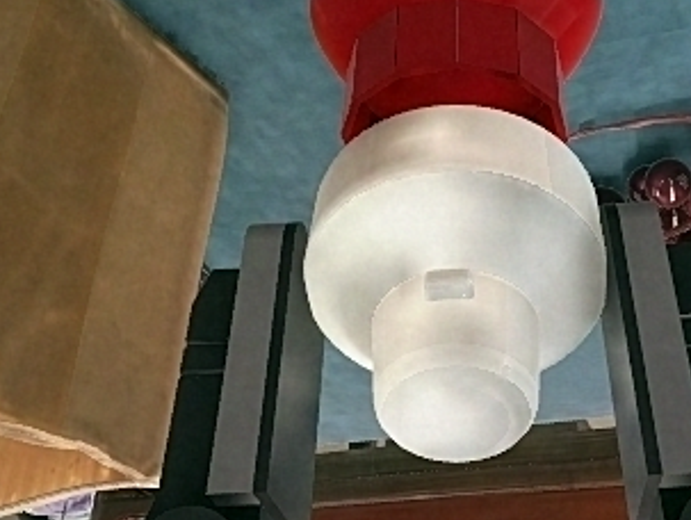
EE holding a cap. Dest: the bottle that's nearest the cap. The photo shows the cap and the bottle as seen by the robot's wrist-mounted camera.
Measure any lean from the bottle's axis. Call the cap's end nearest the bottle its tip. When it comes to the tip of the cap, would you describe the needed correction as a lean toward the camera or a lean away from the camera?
Toward
